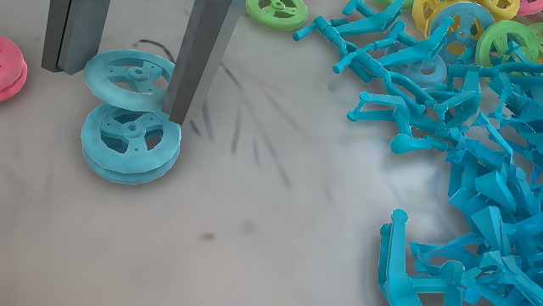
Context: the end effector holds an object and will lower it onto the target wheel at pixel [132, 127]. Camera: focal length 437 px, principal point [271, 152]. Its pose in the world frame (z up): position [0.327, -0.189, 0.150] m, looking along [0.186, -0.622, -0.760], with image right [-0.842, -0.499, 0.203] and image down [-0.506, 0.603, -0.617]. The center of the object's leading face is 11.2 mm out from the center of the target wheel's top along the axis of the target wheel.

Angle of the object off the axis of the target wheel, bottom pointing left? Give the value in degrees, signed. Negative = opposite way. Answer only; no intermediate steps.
+8.1

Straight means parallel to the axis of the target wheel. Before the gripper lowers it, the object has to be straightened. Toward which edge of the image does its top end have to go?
Left

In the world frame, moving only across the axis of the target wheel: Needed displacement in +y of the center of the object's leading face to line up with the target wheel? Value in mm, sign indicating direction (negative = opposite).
+7

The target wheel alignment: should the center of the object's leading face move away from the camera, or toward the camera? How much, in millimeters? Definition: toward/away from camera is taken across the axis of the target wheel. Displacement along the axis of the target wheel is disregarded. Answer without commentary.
Toward, 7 mm

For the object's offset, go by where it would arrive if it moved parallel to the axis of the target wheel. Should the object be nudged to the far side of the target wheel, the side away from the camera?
No

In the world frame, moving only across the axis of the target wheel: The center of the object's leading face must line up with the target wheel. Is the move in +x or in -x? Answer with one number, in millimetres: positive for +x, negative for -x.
-4

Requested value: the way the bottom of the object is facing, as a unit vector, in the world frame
[-0.03, 0.23, -0.97]

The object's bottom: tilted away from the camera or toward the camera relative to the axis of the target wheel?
Toward

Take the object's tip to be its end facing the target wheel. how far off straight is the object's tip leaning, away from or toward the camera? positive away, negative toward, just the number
-10.8°

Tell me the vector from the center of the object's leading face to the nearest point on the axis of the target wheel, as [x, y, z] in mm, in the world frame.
[-3.7, 6.8, 0.0]

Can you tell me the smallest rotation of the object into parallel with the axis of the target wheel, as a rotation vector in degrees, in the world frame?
[-13, -2, 0]

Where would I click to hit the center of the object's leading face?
[136, 85]

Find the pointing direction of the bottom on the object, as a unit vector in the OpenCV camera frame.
[-0.29, 0.75, 0.59]

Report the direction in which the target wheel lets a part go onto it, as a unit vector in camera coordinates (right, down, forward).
[-0.20, 0.62, 0.76]

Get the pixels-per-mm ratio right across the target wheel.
3.3

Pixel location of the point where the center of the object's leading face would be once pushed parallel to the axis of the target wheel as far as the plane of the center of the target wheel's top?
[137, 110]

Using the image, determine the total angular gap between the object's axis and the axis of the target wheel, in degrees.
13.5°
